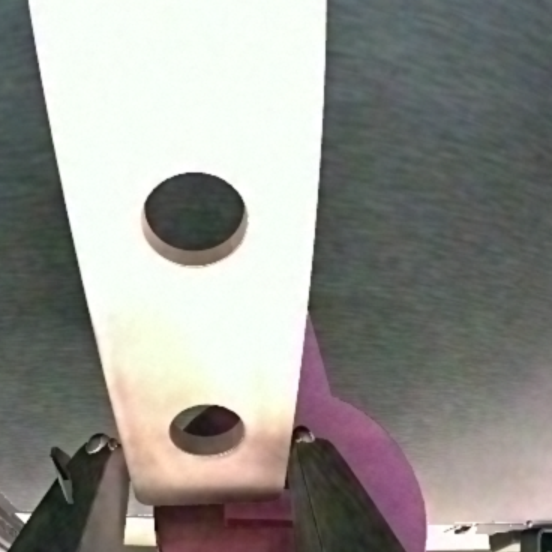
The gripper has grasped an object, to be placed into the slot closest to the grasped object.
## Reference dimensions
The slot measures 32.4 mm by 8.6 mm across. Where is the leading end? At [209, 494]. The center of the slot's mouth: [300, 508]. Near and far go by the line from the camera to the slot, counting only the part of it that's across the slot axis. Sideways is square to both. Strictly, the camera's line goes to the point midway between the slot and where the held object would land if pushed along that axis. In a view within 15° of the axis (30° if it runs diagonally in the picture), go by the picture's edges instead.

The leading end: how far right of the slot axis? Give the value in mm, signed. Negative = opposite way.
-18

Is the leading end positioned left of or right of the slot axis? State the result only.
left

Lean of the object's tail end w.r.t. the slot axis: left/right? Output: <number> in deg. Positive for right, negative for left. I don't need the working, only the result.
-12

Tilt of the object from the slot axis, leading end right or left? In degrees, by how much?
right, 12 degrees

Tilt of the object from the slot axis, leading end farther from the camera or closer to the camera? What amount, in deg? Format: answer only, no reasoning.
closer, 12 degrees

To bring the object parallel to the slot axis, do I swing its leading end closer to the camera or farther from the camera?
farther

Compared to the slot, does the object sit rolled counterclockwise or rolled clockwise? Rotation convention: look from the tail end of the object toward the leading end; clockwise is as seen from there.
counterclockwise

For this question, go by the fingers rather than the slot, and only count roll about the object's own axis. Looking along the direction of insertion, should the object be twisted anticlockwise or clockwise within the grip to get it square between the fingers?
clockwise

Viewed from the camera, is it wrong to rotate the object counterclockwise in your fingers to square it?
Yes
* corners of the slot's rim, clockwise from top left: [224, 486], [368, 492], [372, 529], [224, 526]
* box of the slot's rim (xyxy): [224, 486, 372, 529]
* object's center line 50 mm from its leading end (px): [196, 266]
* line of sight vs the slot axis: 24 degrees
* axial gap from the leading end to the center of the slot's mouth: 3 mm
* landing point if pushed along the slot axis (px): [208, 498]
